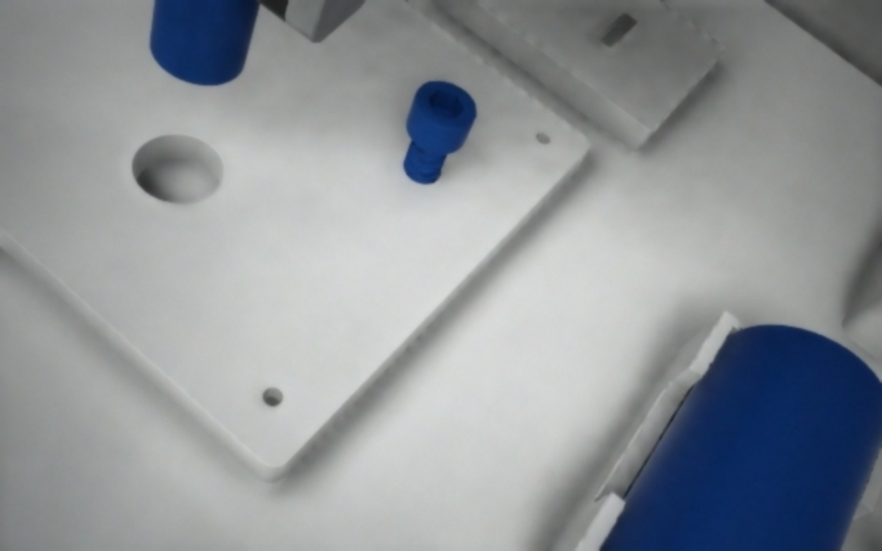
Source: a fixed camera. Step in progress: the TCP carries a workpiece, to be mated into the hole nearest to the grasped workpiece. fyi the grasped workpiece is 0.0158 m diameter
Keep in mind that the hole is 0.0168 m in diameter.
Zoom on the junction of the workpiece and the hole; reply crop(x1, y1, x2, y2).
crop(10, 0, 290, 280)
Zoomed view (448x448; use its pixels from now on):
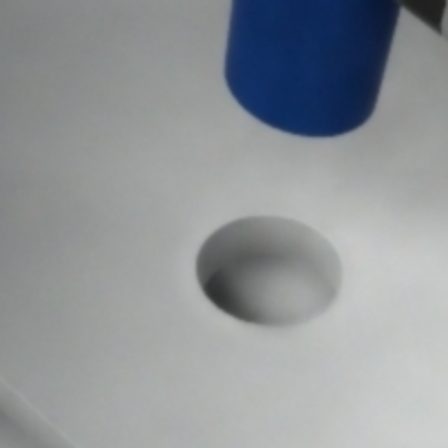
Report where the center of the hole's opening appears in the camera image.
[270, 268]
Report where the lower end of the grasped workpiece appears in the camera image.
[301, 84]
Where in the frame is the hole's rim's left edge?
[196, 264]
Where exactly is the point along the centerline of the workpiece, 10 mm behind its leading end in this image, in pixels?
[315, 13]
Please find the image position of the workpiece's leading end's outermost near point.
[301, 139]
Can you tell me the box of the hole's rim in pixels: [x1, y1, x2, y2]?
[197, 215, 342, 323]
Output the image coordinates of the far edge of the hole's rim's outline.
[271, 215]
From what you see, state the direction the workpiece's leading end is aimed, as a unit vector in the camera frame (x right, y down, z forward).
[-0.37, 0.50, 0.78]
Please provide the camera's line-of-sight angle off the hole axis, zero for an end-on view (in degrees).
39°
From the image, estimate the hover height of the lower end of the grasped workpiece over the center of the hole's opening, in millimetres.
25.5 mm
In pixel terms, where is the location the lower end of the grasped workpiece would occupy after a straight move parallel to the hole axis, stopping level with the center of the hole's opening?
[298, 239]
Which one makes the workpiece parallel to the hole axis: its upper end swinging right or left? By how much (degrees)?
Left, 7°
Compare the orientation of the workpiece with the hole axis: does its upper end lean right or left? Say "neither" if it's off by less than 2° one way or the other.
Right
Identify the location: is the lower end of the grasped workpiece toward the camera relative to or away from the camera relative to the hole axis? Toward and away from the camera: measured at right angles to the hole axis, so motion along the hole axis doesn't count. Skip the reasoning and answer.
Away
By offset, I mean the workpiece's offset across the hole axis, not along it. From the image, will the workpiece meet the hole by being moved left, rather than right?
Yes
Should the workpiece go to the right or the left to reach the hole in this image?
The left
